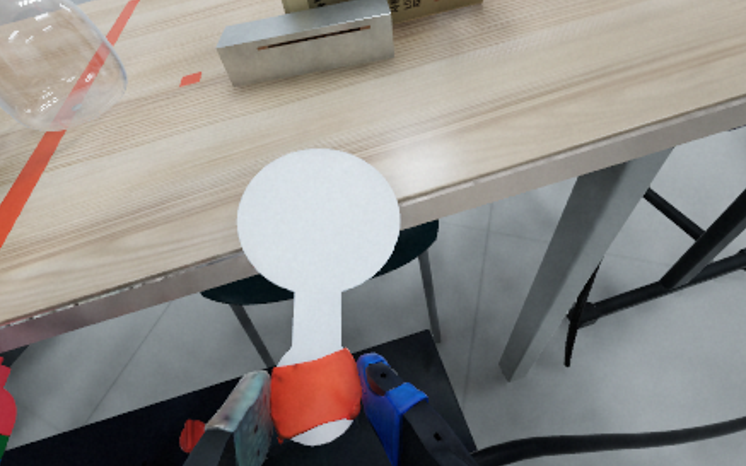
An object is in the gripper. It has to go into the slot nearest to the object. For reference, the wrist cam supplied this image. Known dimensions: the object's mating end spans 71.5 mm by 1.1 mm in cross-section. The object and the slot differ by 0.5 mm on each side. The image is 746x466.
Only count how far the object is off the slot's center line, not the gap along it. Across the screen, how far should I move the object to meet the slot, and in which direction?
8 mm to the left
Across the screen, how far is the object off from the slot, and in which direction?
8 mm to the right
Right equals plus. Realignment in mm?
-8 mm
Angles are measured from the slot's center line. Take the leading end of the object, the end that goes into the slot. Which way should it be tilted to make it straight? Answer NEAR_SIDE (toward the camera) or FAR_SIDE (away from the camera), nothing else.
FAR_SIDE
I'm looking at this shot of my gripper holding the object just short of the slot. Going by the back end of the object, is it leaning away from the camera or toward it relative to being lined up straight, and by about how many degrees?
Away from the camera, 12°
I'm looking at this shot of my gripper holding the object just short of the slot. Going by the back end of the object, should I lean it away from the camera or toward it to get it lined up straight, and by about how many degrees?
Toward the camera, 12°
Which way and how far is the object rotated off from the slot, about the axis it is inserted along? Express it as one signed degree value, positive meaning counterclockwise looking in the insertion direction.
-13°
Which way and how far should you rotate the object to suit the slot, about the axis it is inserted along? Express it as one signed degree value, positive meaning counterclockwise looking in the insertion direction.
+13°
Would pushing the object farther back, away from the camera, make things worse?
No
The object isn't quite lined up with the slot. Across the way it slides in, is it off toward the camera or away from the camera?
toward
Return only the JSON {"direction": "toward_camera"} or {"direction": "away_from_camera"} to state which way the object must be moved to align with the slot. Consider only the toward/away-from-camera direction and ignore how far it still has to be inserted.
{"direction": "away_from_camera"}
